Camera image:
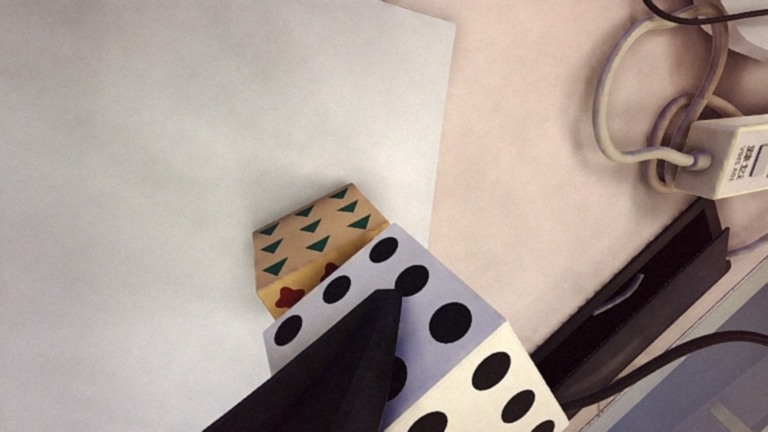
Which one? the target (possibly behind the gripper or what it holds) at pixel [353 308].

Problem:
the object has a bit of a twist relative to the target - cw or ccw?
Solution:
ccw
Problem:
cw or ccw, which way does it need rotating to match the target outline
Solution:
cw
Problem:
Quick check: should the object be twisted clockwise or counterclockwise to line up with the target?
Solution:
clockwise
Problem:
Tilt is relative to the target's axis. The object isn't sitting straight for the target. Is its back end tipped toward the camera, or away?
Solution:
Away
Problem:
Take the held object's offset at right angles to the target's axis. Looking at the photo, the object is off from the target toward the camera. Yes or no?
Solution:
Yes
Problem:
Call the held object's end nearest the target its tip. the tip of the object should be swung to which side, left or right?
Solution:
right
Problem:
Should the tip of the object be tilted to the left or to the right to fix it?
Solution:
The tip should be tilted to the right.
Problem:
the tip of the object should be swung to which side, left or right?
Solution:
right
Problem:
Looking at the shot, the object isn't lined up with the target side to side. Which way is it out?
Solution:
Right
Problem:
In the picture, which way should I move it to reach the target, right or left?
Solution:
left
